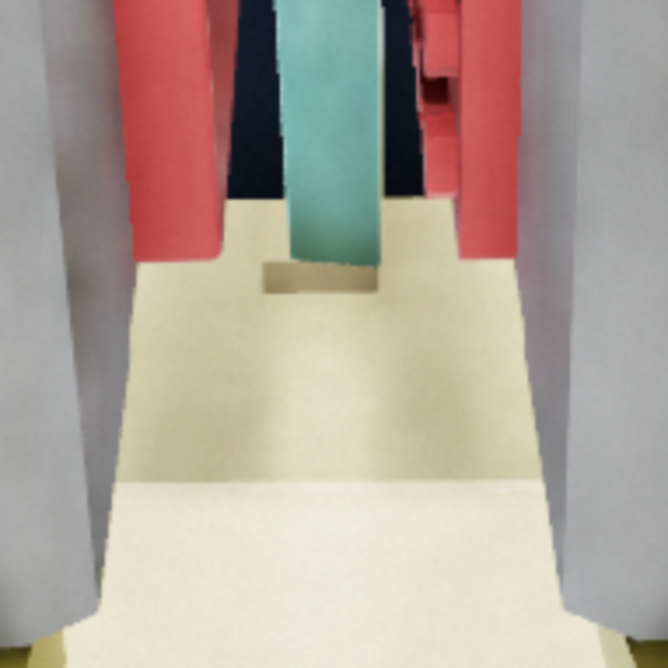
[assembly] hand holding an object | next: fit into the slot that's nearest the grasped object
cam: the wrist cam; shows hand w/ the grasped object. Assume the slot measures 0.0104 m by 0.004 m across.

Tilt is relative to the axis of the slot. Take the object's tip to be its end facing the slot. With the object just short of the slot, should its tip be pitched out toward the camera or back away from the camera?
Out toward the camera
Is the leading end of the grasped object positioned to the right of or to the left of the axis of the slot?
Right
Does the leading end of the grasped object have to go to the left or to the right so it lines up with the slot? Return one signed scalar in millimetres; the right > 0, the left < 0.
-2
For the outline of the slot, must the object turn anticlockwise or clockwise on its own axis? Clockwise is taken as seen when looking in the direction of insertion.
Anticlockwise
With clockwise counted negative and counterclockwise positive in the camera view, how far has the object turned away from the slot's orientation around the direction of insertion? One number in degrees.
-6°
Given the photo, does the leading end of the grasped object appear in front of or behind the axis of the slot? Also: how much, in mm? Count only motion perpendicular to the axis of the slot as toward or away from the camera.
In front, 1 mm
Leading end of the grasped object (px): [336, 257]
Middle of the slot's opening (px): [319, 276]
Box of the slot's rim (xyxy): [259, 260, 378, 293]
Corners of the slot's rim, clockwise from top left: [261, 261], [378, 260], [378, 292], [259, 293]
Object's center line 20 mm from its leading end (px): [331, 111]
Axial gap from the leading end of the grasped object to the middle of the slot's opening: 3 mm
